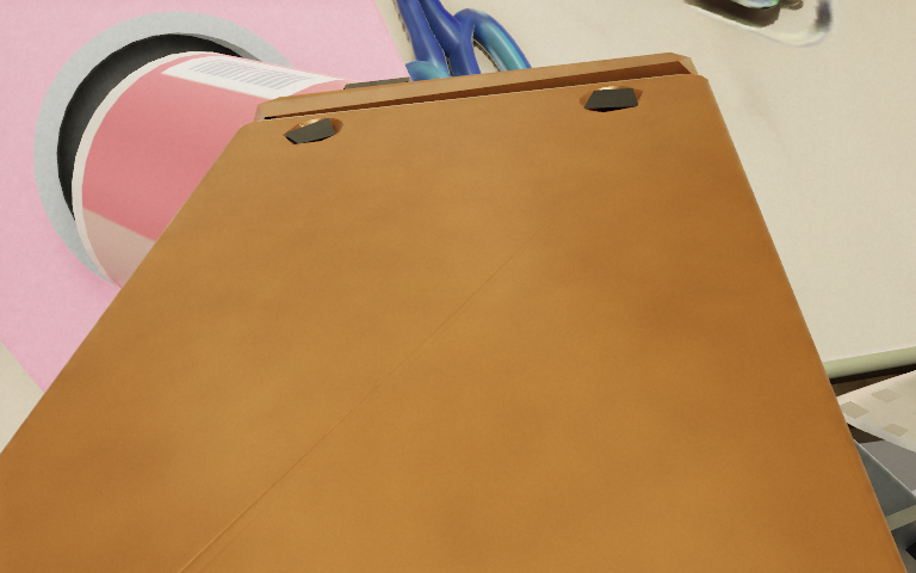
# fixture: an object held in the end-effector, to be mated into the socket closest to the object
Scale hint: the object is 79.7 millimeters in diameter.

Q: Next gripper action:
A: Tilt the object's back end 18 deg to the near side, pivoting on its leading end. Move the object 6 mm toward the top of the picture. Then guide it straight in.
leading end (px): [201, 185]
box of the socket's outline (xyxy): [57, 32, 310, 283]
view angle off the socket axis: 15 deg
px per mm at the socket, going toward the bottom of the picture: 3.1
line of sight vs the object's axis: 34 deg
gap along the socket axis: 17 mm
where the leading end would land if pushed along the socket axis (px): [186, 179]
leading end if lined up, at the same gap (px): [207, 167]
